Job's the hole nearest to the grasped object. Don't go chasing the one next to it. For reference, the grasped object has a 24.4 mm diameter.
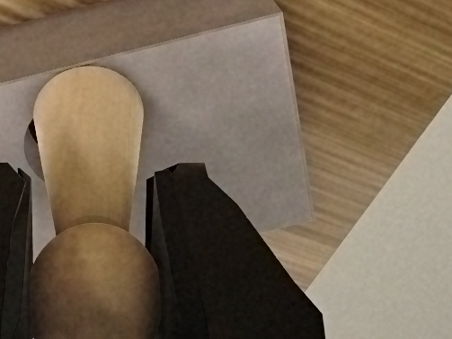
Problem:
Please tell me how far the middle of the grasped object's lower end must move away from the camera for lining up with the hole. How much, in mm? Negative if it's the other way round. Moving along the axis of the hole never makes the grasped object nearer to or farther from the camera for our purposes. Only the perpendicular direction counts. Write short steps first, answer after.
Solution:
Leading end at (88, 114), hole at (81, 145)
Gap along the axis ≈ 0.8 mm
Pushed straight in, it lands at (88, 112)
Its miss has a component of 32.3 px nearer to the camera
Scale that way ≈ 3.76 px/mm
Offset = 32.3 / 3.76 = 8.6 mm
So: 8.6

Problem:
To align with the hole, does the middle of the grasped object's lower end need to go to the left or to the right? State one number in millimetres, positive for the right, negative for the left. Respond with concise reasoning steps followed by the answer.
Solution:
Leading end at (88, 114), hole at (81, 145)
Gap along the axis ≈ 0.8 mm
Pushed straight in, it lands at (88, 112)
Its miss has a component of 8.1 px to the right
Scale that way ≈ 4.43 px/mm
Offset = 8.1 / 4.43 = 1.8 mm
So: -1.8

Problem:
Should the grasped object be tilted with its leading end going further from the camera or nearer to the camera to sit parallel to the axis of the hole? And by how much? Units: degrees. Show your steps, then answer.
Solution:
If it were straight, the grasped object would be seen about 33° from end-on
It's seen about 32° from end-on
Its tail end leans 33 - 32 = 1° nearer to the camera, so its leading end points further from the camera
So: nearer, 1°

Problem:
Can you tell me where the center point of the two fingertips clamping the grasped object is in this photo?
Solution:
(91, 221)

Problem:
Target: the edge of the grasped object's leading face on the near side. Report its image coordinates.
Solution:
(86, 65)
